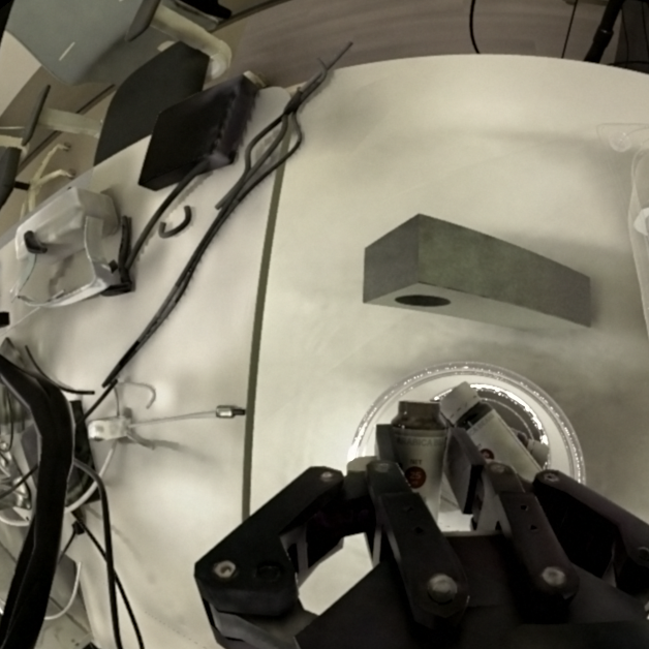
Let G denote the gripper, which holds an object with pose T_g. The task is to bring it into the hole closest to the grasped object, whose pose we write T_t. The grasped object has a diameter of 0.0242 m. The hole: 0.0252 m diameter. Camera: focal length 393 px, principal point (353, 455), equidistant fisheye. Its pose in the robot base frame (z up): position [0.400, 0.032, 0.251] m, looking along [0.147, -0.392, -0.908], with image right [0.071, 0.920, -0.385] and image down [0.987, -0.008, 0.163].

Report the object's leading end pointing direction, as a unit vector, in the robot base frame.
[-0.99, 0.12, -0.01]

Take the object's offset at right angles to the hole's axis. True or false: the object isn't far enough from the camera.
True

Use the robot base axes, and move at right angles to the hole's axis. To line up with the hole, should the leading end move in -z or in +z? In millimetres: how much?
6.8 mm -z

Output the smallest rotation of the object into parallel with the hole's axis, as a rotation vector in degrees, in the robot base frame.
[0, 0, 0]

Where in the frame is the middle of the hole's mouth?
(422, 301)

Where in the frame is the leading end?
(419, 401)

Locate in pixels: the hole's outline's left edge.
(394, 300)

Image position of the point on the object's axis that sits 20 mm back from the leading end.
(416, 447)

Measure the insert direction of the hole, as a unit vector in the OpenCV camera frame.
[0.04, -0.98, -0.19]

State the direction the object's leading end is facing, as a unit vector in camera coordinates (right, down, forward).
[0.04, -0.98, -0.19]

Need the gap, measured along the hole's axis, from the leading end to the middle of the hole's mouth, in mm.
44.8

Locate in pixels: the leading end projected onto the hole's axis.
(418, 400)

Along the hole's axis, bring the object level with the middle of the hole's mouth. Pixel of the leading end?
(423, 297)
